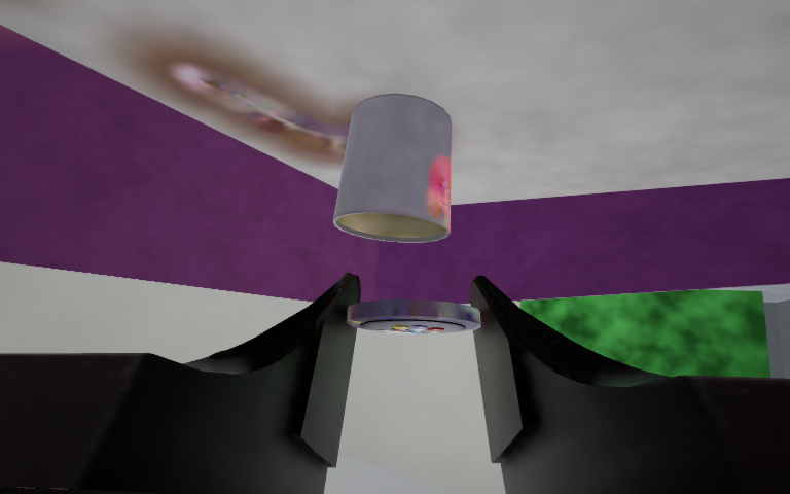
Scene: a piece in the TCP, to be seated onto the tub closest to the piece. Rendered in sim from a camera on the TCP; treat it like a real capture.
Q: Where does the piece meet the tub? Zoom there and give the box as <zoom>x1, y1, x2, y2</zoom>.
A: <zoom>290, 140, 550, 400</zoom>
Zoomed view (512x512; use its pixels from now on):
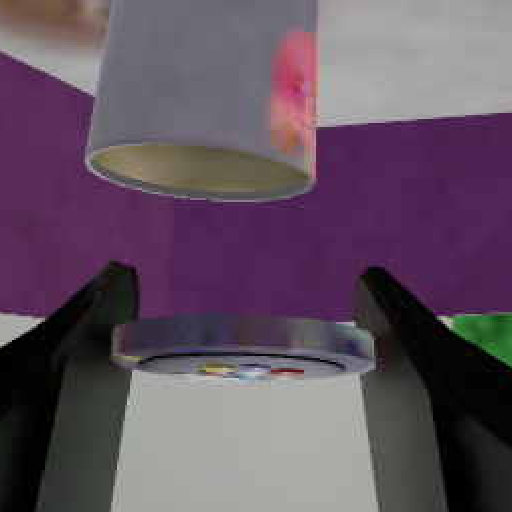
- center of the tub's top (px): (199, 176)
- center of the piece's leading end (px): (241, 339)
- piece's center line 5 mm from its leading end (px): (241, 366)
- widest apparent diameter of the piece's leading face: 261 px
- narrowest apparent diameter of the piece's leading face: 43 px
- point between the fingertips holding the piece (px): (241, 261)
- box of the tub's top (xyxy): [126, 156, 271, 193]
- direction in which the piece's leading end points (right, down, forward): [0.03, -0.94, 0.33]
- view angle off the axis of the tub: 76.3°
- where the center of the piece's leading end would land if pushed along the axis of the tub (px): (254, 181)
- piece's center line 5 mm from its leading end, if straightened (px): (239, 366)

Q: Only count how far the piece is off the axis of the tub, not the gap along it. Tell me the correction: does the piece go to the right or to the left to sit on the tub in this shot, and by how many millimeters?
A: To the left, 10.6 millimeters

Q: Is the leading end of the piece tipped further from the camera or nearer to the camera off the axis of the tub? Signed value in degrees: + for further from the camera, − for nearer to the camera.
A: 8.0

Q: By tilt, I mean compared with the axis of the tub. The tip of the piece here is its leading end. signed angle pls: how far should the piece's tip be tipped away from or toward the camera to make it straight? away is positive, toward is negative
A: -8.0°

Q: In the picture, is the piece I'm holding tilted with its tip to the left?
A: Yes

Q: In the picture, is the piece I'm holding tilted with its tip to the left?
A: Yes
